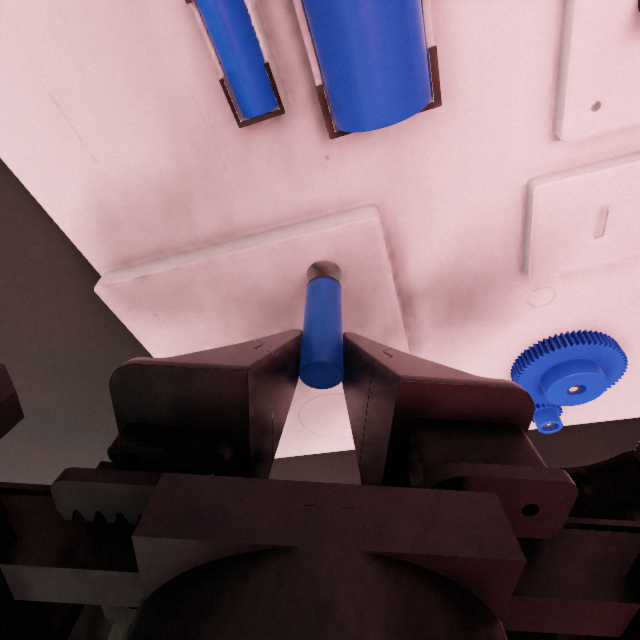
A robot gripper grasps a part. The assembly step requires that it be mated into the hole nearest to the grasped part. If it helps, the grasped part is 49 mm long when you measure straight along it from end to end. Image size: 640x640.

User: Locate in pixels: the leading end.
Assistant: (323, 289)

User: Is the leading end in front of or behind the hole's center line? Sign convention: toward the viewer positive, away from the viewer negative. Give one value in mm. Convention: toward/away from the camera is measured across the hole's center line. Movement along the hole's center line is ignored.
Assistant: 5

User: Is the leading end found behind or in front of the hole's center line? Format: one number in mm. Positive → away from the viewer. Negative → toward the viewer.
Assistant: -5

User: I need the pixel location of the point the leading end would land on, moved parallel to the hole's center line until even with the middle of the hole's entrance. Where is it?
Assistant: (325, 266)

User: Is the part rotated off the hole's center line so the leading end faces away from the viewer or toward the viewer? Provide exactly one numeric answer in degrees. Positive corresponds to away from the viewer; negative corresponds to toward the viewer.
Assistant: 0.5

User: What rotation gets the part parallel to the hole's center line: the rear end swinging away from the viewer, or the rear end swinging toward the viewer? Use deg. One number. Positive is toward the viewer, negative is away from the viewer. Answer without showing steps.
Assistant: -0.5

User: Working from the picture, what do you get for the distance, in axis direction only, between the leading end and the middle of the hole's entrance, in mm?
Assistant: 16

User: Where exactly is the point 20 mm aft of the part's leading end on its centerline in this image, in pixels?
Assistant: (323, 319)

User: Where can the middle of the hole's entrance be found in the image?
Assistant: (324, 275)

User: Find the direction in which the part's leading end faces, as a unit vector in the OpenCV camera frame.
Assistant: [0.02, -0.69, 0.73]

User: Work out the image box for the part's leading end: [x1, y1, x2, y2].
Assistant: [305, 274, 341, 302]

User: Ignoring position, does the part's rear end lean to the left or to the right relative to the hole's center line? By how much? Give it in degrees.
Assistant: 1.1° right

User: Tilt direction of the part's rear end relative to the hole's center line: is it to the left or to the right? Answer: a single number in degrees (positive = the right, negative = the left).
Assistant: 1.1

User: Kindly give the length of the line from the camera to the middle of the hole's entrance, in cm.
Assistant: 19.4 cm

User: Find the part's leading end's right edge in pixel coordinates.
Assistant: (341, 289)

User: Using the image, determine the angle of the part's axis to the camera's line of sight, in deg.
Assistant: 39.0
